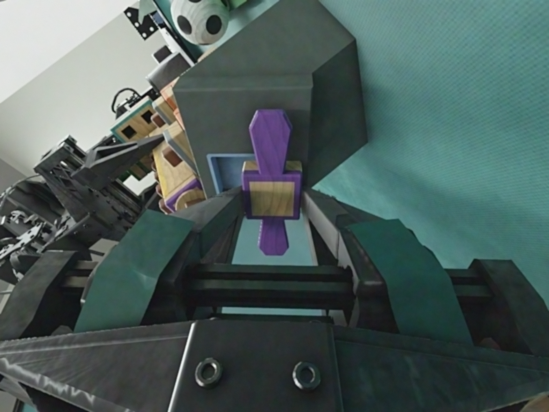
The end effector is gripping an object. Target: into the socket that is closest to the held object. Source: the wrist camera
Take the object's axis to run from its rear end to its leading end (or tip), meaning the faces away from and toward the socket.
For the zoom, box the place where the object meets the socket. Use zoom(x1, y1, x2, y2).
zoom(190, 60, 400, 270)
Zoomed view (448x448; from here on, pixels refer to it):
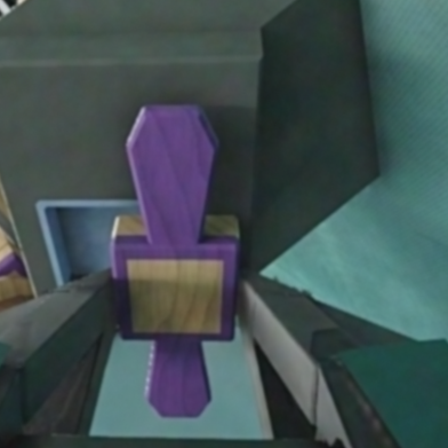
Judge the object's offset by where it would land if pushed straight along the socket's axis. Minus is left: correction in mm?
-18 mm
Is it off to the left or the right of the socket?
right
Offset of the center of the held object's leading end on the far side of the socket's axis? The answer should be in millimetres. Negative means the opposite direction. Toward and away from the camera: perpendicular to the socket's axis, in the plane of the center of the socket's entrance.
-4
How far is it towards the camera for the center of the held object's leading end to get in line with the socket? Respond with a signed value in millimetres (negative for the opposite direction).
-4
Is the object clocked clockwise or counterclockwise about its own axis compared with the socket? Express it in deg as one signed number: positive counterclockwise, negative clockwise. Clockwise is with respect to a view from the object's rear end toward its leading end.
-1
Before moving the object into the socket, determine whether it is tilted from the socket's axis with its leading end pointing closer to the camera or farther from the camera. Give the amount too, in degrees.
farther, 8 degrees
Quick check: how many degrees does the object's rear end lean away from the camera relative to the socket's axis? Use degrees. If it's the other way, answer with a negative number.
-8
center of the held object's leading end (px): x=177, y=263
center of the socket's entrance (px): x=114, y=254
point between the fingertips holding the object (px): x=179, y=267
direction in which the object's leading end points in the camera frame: [0.03, -0.63, 0.77]
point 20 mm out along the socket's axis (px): x=105, y=305
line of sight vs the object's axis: 35 degrees
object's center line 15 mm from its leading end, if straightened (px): x=174, y=302
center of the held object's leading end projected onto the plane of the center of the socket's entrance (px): x=178, y=252
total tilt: 8 degrees
